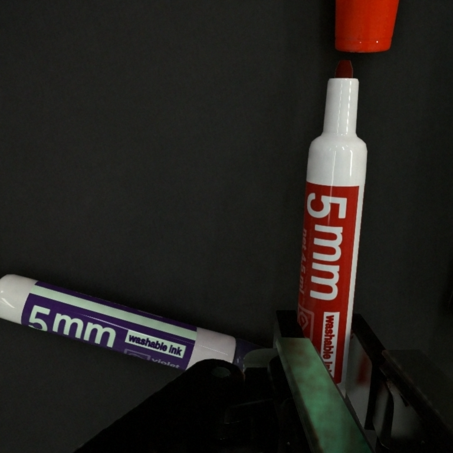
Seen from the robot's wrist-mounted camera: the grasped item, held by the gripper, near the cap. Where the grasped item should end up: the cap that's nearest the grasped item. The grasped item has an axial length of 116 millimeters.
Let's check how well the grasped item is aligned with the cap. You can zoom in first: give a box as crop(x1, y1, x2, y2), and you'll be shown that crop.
crop(250, 30, 400, 180)
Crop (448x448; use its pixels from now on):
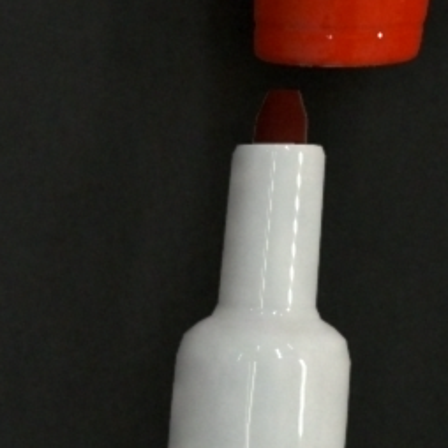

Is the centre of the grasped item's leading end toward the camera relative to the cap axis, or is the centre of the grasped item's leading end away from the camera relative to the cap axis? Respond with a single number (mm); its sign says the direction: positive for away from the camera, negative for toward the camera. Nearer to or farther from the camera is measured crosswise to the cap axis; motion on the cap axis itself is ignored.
-6.0

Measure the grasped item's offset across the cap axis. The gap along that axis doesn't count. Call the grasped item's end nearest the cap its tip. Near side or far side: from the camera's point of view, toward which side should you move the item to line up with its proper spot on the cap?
Far side

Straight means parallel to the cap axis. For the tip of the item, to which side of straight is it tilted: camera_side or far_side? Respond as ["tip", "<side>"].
["tip", "far_side"]

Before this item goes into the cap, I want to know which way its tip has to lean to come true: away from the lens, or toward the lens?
Toward the lens

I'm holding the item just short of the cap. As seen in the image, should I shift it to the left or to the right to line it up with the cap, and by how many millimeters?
To the right, 4.5 mm

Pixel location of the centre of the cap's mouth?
(334, 57)

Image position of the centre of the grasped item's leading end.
(283, 90)

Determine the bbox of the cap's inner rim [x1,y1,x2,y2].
[264, 48, 406, 65]

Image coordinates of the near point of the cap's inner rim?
(335, 65)

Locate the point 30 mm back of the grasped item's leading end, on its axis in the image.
(259, 403)

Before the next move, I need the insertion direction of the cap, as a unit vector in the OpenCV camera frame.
[-0.03, -0.89, -0.45]

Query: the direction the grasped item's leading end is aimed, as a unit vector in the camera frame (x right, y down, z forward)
[0.02, -0.97, -0.25]

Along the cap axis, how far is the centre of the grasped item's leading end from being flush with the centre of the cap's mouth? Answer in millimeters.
2.4 mm

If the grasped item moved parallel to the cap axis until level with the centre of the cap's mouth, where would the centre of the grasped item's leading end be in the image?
(285, 64)
